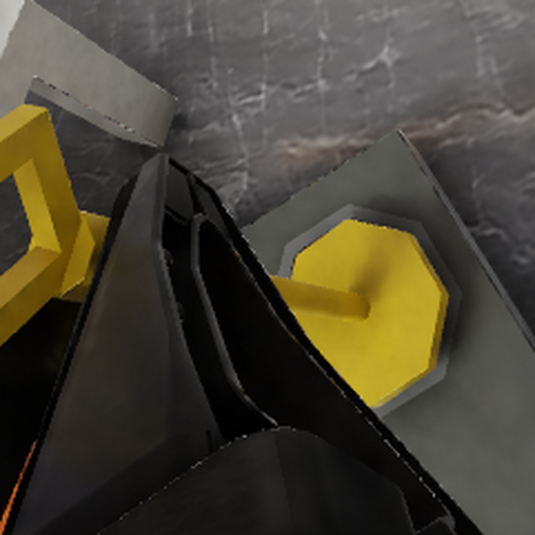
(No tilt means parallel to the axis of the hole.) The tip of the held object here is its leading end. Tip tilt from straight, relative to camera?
8° toward the camera.

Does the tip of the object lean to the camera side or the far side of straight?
It leans to the camera side, by 8°.

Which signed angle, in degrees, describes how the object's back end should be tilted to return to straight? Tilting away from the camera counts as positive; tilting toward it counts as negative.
-8°

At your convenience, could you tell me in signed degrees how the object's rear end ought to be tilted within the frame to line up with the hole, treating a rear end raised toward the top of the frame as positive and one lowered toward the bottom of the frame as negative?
+4°

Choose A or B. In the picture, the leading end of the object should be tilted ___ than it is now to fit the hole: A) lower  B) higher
A

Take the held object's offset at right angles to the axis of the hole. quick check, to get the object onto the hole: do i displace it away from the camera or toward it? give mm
away from the camera, 3.1 mm

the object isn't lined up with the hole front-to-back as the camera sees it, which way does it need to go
back, away from the camera
